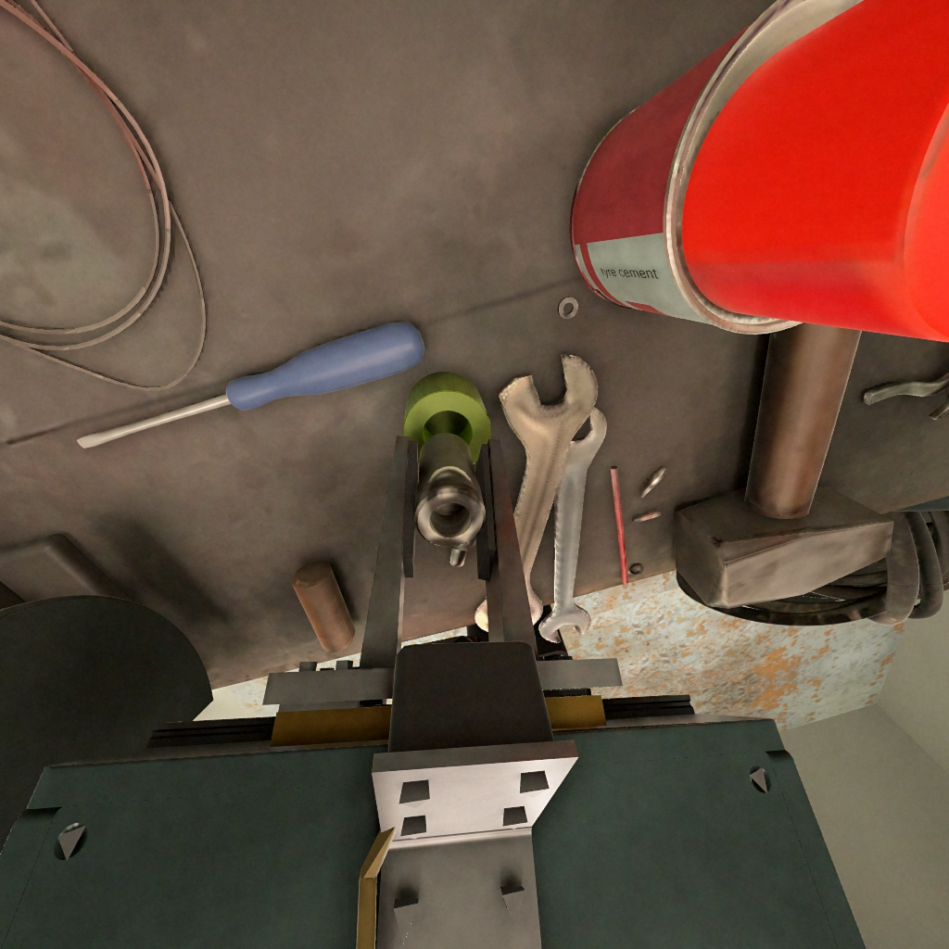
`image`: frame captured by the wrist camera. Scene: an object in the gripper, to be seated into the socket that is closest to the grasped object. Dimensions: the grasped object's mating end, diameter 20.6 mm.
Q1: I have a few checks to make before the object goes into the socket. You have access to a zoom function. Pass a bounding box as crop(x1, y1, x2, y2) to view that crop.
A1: crop(350, 380, 510, 540)
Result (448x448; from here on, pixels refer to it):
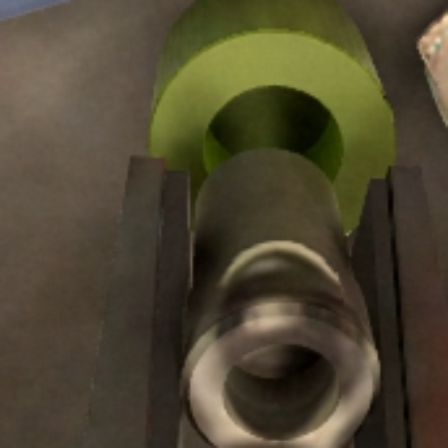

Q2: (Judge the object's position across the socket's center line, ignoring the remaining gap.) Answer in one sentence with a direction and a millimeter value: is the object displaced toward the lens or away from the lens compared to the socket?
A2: It is displaced 3.3 mm away from the lens.

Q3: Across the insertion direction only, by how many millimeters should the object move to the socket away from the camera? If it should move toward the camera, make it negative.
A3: -3.3 mm

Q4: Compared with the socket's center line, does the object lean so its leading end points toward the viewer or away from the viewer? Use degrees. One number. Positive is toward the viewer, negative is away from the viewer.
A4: -1

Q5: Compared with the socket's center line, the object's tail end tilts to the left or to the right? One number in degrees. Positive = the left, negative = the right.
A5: 0
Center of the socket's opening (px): [273, 151]
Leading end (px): [267, 213]
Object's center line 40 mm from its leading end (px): [283, 370]
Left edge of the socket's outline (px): [203, 158]
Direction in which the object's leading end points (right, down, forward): [-0.11, -0.48, 0.87]
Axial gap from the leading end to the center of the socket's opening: 14.5 mm
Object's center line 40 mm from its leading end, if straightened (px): [281, 373]
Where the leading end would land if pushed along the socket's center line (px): [263, 172]
